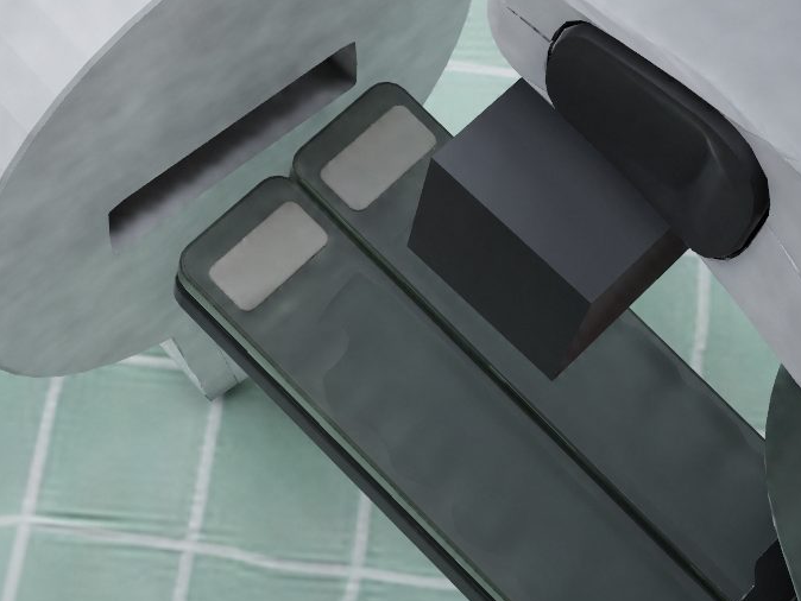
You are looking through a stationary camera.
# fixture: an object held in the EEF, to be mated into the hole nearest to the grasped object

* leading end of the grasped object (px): (276, 177)
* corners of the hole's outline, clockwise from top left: (105, 212), (357, 36), (356, 84), (113, 256)
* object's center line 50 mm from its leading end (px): (456, 357)
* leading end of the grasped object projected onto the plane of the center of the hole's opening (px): (242, 142)
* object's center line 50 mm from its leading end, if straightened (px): (444, 354)
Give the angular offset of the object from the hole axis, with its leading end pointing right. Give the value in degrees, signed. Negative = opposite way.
-1.7
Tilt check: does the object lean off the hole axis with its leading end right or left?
left
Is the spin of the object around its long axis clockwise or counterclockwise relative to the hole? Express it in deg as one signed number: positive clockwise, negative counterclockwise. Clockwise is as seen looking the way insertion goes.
0.8
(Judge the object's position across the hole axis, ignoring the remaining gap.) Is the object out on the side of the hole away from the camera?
Yes
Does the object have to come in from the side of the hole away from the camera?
Yes
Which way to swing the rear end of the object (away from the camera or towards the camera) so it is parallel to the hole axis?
towards
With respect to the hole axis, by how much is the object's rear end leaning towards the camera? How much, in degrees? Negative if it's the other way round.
-12.0
